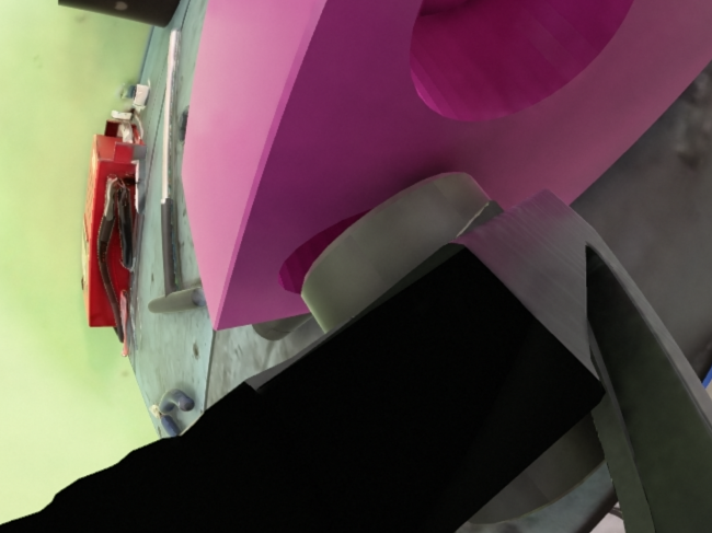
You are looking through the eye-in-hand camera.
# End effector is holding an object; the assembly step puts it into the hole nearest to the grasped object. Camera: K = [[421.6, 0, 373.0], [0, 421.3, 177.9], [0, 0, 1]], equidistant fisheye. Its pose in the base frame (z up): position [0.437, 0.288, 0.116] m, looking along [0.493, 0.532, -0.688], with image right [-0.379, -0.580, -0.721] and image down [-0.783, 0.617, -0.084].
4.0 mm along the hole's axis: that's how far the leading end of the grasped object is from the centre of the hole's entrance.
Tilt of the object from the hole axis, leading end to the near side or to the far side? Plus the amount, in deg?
Near side, 7°
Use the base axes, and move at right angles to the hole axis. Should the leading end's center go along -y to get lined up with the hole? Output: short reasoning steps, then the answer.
Move right ≈ -3.9 mm, along [0.00, -0.75, -0.67]
Move to the far side ≈ 13.5 mm, along [0.00, 0.67, -0.75]
y: -3.9 × -0.75 + 13.5 × 0.67 = 12.0 mm
Answer: No
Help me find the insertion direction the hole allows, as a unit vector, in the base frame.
[1.00, 0.00, 0.00]
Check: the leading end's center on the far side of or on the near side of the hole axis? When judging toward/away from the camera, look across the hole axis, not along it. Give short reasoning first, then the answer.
Leading end at (386,236), hole at (366,253)
Gap along the axis ≈ 4.0 mm
Pushed straight in, it lands at (375,213)
Its miss has a component of 33.0 px to the near side
Scale that way ≈ 2.45 px/mm
Offset = 33.0 / 2.45 = 13.5 mm
Answer: Near side
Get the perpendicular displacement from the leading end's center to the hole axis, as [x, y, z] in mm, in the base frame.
[0.0, 11.9, -7.4]
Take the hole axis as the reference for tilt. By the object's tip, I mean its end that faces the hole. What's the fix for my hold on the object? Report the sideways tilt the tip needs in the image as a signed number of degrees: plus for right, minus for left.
11°
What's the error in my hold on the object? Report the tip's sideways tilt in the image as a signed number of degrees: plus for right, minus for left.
-11°
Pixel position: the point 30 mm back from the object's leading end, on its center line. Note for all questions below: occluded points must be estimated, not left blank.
(516,410)
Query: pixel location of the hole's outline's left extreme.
(283,289)
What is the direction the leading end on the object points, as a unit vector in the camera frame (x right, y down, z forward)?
[-0.56, -0.74, 0.37]
